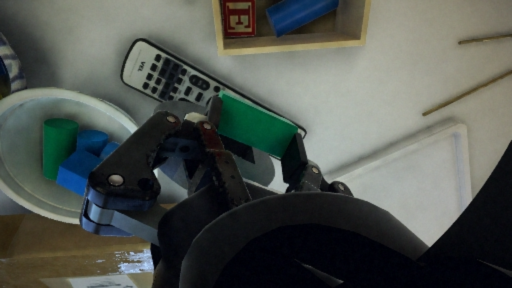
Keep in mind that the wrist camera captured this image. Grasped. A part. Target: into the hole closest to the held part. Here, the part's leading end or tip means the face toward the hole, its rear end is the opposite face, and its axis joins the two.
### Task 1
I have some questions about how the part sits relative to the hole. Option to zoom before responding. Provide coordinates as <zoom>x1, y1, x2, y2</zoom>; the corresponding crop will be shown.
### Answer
<zoom>160, 40, 380, 260</zoom>
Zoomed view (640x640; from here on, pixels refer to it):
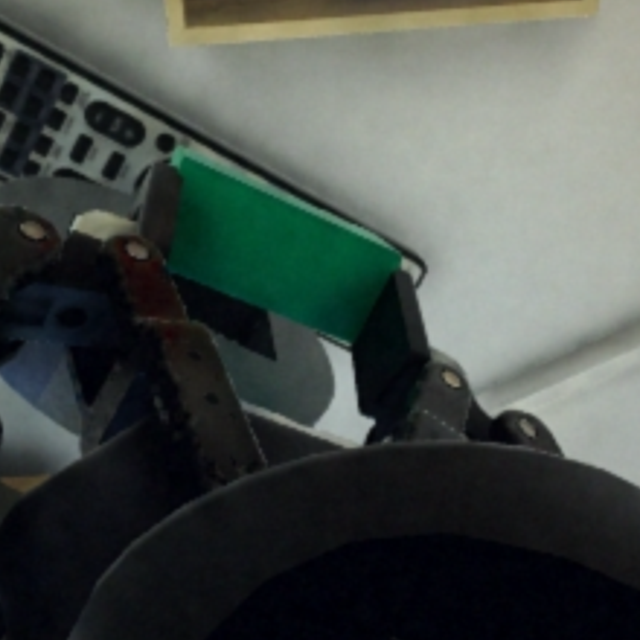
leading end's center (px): [245, 291]
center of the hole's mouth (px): [174, 287]
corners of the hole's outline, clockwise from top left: [74, 212], [267, 310], [277, 363], [58, 258]
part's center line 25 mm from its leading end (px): [286, 205]
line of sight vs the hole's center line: 66 deg

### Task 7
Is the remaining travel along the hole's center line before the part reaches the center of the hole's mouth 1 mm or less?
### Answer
no
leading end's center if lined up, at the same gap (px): [198, 248]
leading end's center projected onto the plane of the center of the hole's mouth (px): [220, 330]

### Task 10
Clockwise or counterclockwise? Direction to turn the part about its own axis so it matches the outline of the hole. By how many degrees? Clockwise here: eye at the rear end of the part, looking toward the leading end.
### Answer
counterclockwise, 1 deg

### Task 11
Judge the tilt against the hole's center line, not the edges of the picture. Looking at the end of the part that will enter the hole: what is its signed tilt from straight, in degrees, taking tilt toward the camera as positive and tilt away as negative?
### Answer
9°

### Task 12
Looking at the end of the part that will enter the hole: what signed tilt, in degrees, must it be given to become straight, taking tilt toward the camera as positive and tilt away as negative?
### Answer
-9°

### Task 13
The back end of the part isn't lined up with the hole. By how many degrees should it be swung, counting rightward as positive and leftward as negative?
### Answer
+8°

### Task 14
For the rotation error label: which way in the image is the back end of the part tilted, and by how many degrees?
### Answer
Left, 8°

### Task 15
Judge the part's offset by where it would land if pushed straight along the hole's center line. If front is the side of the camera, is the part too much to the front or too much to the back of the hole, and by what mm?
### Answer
Too much to the front, 7.7 mm.

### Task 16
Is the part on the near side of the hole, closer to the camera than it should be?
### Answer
Yes

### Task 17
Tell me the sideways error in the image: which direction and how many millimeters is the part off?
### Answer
Right, 16.7 mm

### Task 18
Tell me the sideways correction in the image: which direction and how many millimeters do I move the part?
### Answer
Left, 16.7 mm

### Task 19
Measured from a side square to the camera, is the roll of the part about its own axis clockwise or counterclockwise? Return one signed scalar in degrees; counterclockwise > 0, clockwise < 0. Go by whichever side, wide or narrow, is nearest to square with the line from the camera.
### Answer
+14
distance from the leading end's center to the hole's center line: 18.4 mm
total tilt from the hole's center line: 12 deg
